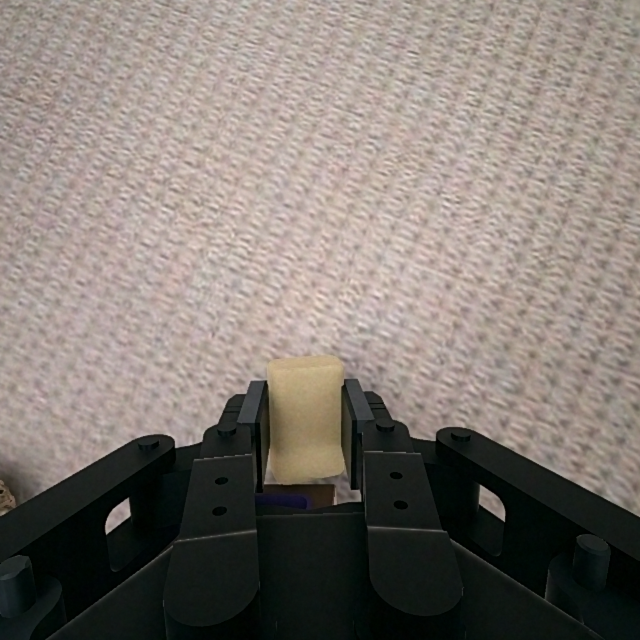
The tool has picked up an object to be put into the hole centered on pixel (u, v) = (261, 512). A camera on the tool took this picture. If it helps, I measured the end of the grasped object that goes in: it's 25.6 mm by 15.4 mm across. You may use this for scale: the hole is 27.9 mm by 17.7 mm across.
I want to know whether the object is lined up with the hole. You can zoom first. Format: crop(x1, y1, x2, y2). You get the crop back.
crop(140, 250, 430, 540)
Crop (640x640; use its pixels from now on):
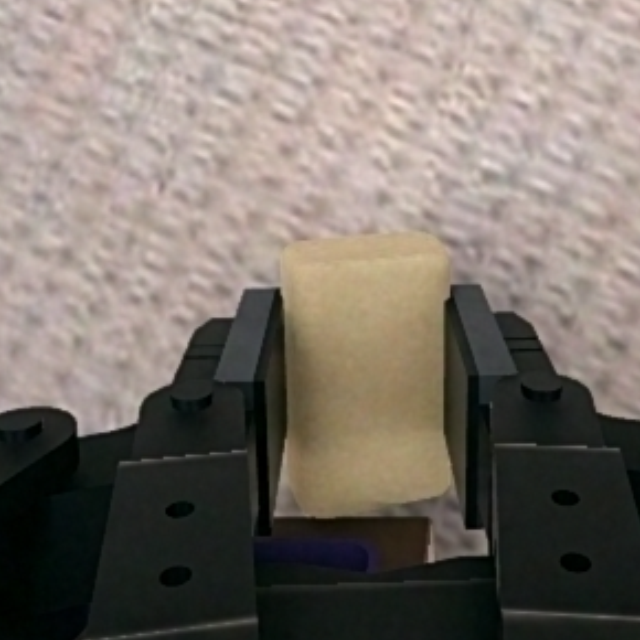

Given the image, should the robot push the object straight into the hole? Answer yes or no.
No. Swing the object's tail end 3° left, pivoting on its leading end. Twist it 23° clockwise, as seen from its tail end. Shift the object 16.3 mm left and 19.6 mm closer to the camera. Then push it straight in.

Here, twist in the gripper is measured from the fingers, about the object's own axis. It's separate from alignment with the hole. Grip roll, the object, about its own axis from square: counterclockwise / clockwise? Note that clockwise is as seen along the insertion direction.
counterclockwise

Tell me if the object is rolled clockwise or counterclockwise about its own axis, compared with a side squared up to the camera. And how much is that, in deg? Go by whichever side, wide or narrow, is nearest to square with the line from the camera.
counterclockwise, 16°
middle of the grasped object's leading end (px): (368, 487)
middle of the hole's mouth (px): (269, 578)
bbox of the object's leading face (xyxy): [289, 455, 449, 522]
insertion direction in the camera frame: [0.06, 0.98, 0.20]
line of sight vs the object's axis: 58°

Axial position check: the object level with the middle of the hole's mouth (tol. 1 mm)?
yes
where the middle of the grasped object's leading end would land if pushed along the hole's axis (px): (368, 491)
